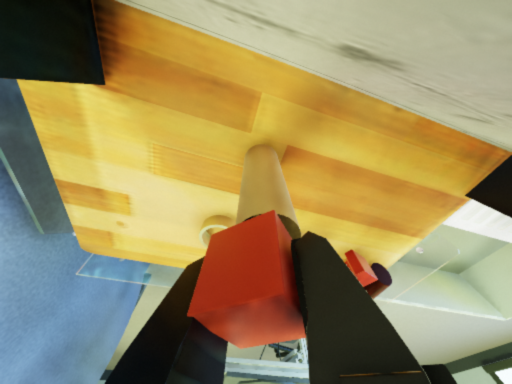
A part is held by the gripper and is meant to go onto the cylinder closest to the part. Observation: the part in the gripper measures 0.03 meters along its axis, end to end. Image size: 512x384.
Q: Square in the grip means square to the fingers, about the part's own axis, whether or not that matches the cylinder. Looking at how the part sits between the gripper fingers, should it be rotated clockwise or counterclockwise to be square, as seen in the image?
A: Clockwise
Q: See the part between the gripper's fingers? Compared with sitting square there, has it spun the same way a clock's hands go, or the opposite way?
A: It has spun the opposite way to a clock's hands, by 10.5°.
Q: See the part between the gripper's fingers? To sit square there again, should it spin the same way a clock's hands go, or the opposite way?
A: It should spin the same way as a clock's hands, by 10.5°.
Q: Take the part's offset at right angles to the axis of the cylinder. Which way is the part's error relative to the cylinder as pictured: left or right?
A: Left
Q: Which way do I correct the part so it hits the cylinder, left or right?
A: right
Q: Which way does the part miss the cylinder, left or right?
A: left
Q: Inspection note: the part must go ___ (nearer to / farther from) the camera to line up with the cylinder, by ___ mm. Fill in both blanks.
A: Nearer to, 2.3 mm
